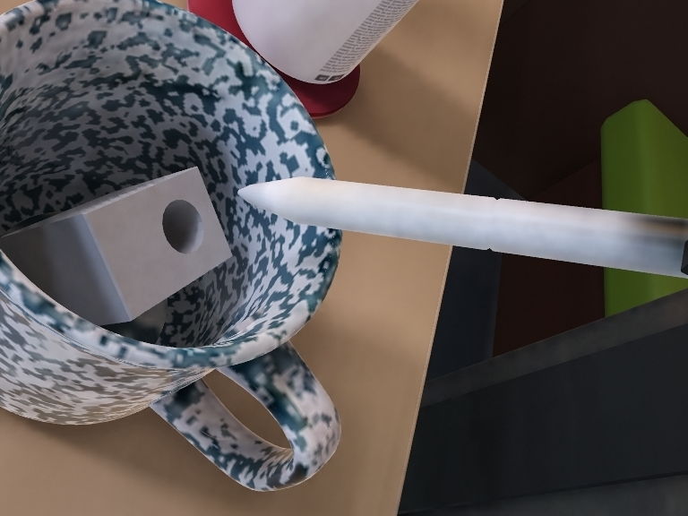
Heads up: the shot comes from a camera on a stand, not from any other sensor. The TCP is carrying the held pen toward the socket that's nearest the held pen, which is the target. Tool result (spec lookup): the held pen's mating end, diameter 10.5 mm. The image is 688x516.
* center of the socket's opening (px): (183,226)
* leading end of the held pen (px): (239,192)
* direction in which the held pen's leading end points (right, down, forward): [-0.91, -0.14, 0.38]
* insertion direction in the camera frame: [-0.83, 0.14, 0.53]
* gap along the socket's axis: 24 mm
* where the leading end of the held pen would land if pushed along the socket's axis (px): (167,211)
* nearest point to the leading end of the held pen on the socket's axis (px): (255,209)
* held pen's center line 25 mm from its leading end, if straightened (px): (327,169)
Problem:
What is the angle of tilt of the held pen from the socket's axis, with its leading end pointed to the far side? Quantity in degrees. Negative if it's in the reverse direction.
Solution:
-6
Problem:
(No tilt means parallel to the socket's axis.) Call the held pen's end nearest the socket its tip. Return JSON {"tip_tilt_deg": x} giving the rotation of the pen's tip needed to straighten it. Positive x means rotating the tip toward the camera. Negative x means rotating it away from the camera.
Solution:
{"tip_tilt_deg": -6}
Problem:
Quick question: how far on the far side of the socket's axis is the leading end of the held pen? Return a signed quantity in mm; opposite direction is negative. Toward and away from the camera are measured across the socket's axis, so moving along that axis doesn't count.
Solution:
-4
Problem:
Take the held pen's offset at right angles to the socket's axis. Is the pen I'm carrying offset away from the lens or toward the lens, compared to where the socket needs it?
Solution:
It's offset toward the lens.
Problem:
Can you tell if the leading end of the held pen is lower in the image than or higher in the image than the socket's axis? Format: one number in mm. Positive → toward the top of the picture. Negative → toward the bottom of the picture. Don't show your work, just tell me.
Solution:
5
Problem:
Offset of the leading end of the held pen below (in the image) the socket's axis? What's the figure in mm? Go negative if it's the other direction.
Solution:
-5
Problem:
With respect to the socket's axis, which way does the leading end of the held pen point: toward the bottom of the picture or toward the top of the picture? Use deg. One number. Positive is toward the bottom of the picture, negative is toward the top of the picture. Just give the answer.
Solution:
-18
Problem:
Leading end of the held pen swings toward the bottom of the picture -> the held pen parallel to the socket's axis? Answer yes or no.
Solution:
yes
